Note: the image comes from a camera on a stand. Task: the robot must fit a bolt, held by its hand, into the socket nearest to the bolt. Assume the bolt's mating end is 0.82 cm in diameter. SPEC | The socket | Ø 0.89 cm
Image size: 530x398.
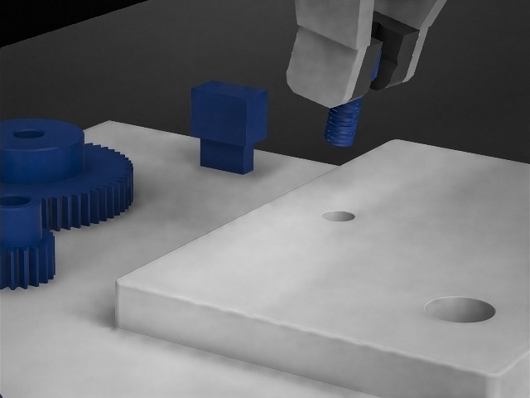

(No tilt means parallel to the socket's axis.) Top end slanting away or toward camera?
toward
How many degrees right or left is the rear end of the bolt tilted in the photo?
9.3° right.
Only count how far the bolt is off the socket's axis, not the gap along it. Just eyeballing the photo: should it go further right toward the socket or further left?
It should go further right.
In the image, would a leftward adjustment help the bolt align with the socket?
No
